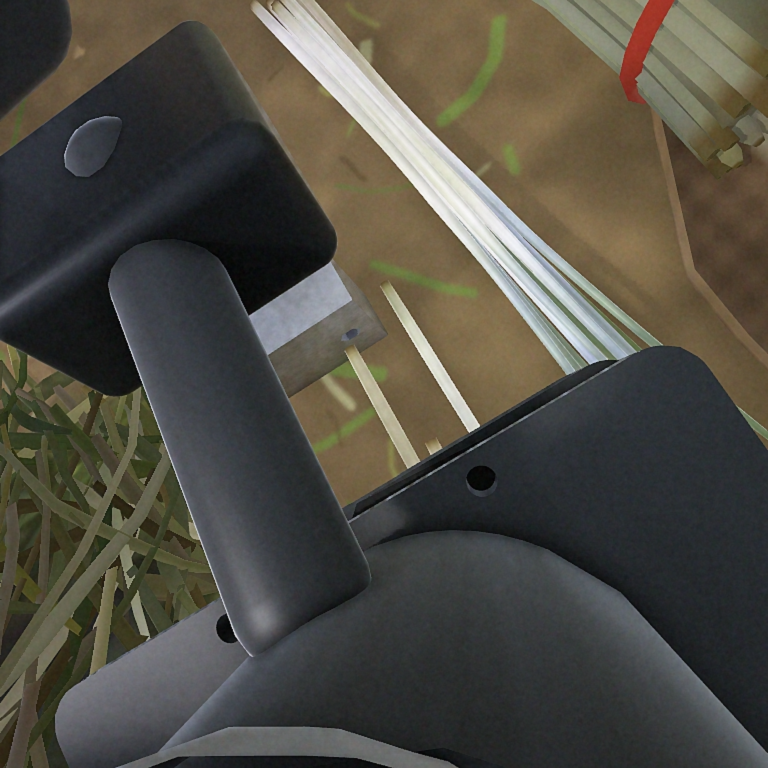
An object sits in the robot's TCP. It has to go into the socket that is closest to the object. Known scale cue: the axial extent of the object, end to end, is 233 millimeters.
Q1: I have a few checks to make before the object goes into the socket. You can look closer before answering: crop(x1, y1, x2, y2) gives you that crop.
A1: crop(290, 300, 400, 410)
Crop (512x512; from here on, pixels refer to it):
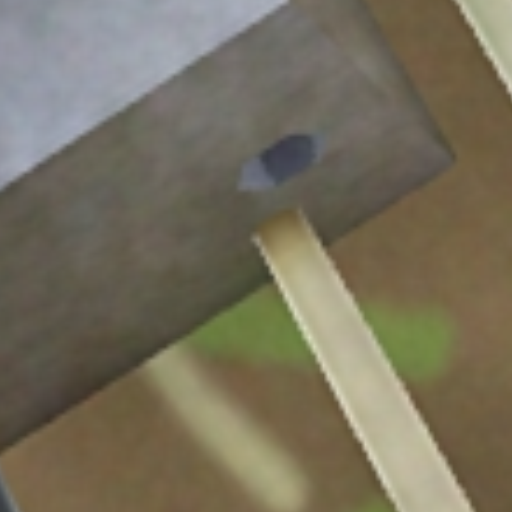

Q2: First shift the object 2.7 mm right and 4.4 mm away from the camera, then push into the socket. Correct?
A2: Not yet. That move goes the wrong way. Shift the object 2.7 mm right and 4.4 mm toward the camera. Then guide it straight in.

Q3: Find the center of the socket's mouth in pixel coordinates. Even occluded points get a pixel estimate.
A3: [283, 161]

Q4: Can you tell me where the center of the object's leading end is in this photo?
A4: [276, 222]

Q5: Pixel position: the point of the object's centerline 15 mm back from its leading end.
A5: [371, 388]

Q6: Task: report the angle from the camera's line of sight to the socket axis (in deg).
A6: 69°

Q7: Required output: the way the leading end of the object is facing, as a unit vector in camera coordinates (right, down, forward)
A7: [-0.49, -0.84, 0.24]

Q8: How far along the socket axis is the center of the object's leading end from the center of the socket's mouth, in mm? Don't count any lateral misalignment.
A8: 2.3 mm

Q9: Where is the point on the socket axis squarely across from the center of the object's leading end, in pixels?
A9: [297, 186]

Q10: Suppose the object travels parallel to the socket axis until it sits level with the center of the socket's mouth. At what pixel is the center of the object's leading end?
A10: [262, 197]
